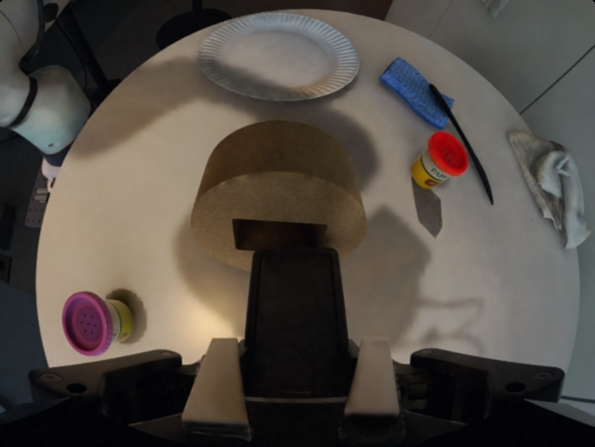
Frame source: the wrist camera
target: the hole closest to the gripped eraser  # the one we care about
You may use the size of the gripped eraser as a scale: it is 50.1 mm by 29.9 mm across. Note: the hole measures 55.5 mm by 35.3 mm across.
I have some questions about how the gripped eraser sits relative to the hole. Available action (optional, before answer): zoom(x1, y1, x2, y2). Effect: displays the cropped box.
zoom(110, 137, 420, 447)
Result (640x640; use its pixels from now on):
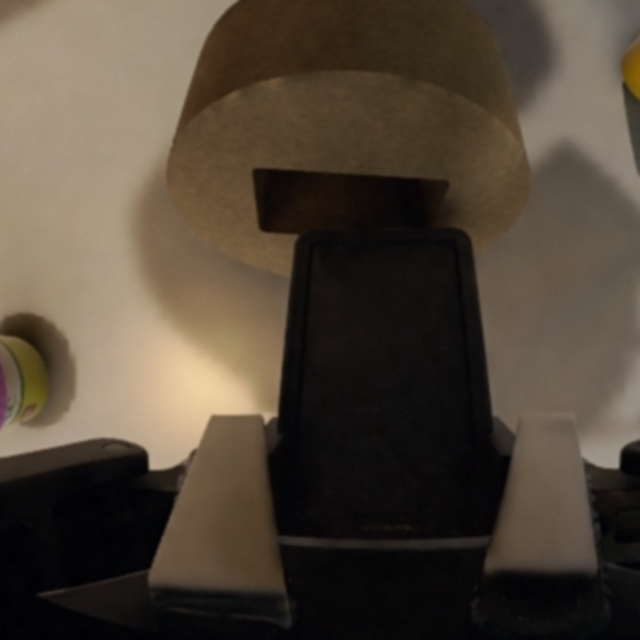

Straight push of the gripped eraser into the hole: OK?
No. Tilt the gripped eraser's rear end 6.4 degrees away from the camera, pivoting on its leading end. Twist it 7.8 degrees clockwise, as seen from its rear end. Shift the gripped eraser 10.9 mm left and 9.6 mm toward the camera. Then push it straight in.
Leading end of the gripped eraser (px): (383, 255)
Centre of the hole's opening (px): (347, 208)
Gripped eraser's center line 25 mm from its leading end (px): (384, 329)
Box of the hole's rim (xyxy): [251, 167, 451, 241]
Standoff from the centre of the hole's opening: 10.7 mm
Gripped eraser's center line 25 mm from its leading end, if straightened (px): (385, 332)
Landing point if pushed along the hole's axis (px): (382, 225)
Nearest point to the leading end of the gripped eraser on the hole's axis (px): (346, 239)
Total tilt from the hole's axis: 6.5 degrees
